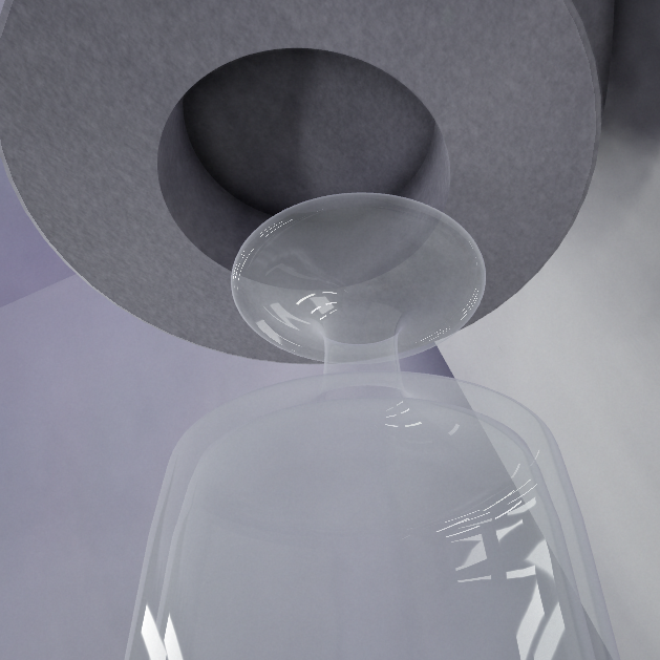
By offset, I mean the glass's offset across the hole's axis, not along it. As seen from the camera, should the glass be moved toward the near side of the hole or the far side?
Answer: near

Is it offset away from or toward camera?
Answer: Away

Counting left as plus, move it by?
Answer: 11.8 mm

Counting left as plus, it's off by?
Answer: -11.8 mm

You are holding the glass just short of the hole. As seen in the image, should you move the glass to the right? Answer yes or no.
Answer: No

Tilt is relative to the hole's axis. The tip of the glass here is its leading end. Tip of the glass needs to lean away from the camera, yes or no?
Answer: Yes

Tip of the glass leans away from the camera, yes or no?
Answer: No
